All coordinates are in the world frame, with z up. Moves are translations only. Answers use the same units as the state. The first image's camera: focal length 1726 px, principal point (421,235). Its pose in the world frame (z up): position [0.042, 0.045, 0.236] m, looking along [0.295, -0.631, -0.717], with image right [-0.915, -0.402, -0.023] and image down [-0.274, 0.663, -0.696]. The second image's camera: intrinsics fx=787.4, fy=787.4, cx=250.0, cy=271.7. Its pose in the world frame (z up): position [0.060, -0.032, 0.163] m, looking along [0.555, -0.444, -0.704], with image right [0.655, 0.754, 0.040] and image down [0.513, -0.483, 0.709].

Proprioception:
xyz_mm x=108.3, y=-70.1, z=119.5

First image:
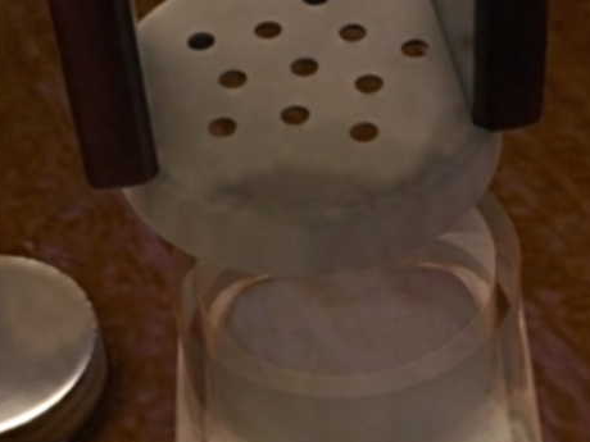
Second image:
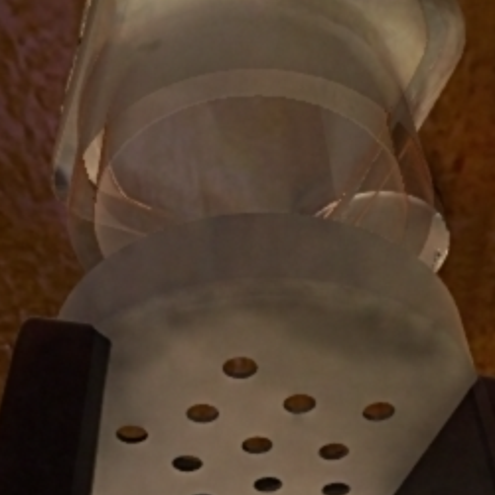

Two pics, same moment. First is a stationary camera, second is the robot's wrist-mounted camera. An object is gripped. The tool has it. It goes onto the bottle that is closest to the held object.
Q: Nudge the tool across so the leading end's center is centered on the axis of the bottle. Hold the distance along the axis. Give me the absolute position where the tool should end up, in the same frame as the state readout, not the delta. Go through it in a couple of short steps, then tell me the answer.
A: Now at x=108.3, y=-70.1, z=119.5
Move by x=-6.0, y=5.0, z=0.0
x: 108.3 - 6.0 = 102.3
y: -70.1 + 5.0 = -65.1
z: 119.5 + 0.0 = 119.5
Answer: x=102.3, y=-65.1, z=119.5
